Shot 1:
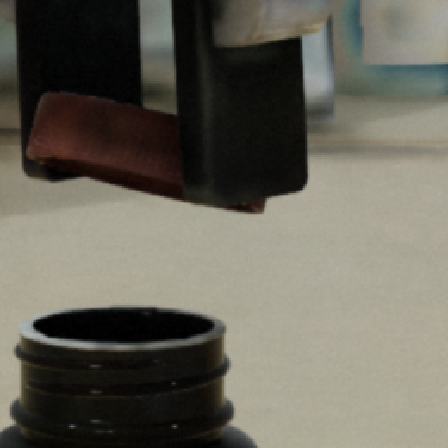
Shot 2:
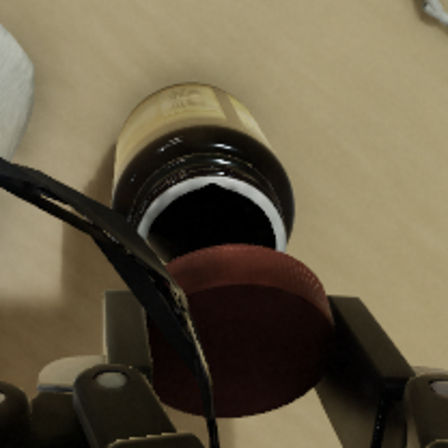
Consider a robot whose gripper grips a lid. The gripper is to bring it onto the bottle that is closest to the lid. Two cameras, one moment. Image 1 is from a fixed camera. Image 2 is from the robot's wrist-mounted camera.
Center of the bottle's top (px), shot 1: [122, 325]
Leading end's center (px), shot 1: [144, 184]
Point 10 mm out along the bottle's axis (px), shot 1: [122, 266]
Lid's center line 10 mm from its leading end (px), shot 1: [158, 126]
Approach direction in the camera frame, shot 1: [0.00, 0.98, 0.19]
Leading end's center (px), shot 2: [227, 318]
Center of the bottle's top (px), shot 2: [210, 249]
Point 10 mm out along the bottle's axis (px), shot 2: [213, 265]
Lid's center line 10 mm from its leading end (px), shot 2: [232, 354]
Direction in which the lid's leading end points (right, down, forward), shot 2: [0.02, -0.67, 0.74]
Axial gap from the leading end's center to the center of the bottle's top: 23.0 mm
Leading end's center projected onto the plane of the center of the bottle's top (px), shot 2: [217, 274]
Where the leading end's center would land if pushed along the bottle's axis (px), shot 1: [144, 318]
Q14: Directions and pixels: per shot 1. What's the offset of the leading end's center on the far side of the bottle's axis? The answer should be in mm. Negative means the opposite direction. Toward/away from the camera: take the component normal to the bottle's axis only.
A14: 5.6
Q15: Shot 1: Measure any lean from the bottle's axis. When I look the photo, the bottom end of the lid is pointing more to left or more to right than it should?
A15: left
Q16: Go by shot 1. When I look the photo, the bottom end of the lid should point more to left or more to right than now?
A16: right
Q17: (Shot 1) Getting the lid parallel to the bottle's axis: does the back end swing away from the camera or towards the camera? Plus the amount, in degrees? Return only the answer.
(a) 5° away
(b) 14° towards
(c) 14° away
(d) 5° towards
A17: b
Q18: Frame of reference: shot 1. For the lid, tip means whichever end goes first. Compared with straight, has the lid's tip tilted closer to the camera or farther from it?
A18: Closer to the camera.
